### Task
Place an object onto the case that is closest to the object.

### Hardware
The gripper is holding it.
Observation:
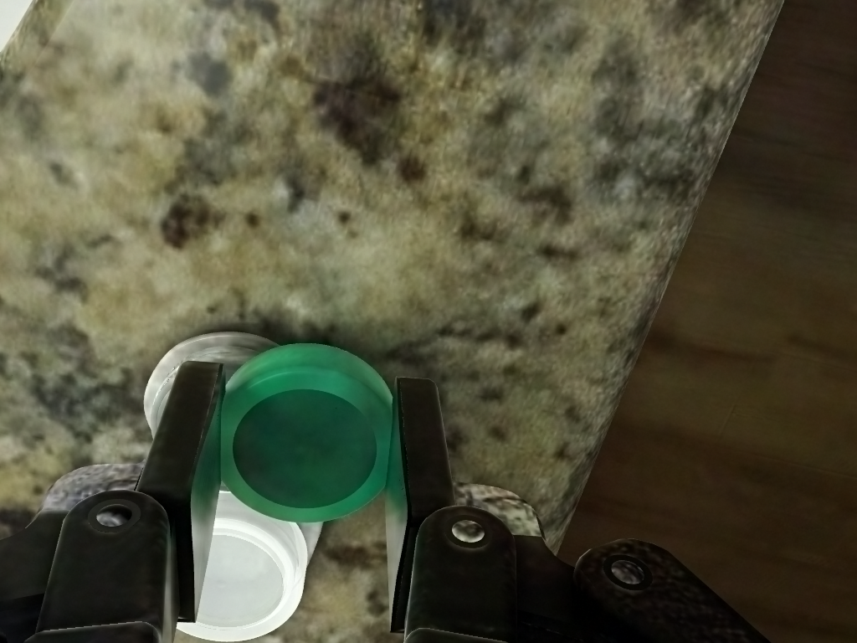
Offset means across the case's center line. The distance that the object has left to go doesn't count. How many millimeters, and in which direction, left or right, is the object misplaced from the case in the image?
13 mm, right
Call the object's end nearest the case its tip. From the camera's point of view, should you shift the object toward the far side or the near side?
The far side
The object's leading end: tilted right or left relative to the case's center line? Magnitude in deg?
left, 3 degrees
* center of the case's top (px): [227, 430]
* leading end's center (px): [307, 420]
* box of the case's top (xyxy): [149, 364, 303, 492]
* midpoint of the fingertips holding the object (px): [307, 413]
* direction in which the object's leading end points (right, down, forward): [-0.07, -0.44, 0.89]
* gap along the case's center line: 2 mm
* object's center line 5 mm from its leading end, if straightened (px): [304, 437]
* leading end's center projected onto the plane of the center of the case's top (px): [308, 415]
